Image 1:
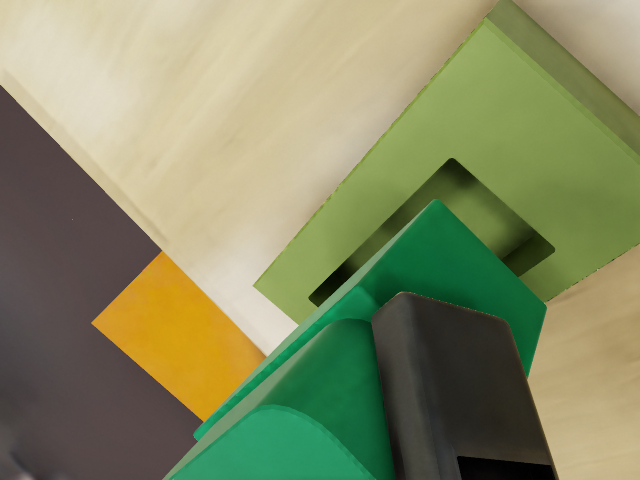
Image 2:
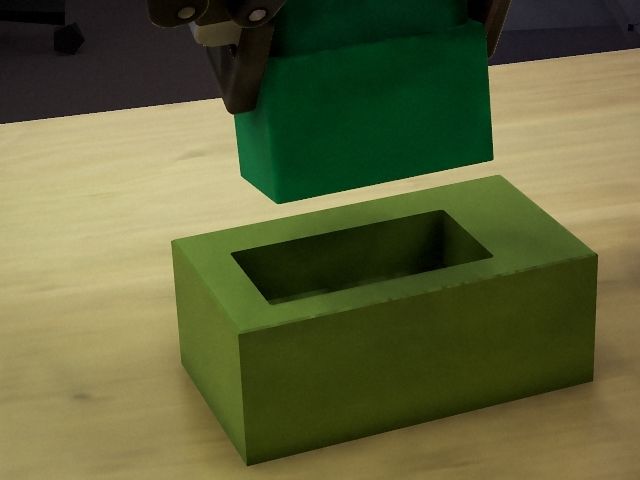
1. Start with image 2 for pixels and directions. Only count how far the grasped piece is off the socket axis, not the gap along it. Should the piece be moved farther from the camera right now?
No
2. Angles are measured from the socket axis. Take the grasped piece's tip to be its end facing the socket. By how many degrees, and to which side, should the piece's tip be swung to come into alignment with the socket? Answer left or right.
3 degrees, left
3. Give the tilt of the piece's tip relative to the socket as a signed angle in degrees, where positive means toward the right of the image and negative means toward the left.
+3°
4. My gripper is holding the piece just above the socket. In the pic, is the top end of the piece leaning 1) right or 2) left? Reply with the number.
2
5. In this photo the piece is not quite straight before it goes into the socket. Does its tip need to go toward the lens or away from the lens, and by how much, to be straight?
Away from the lens, 7°
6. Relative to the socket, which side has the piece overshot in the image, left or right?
Right
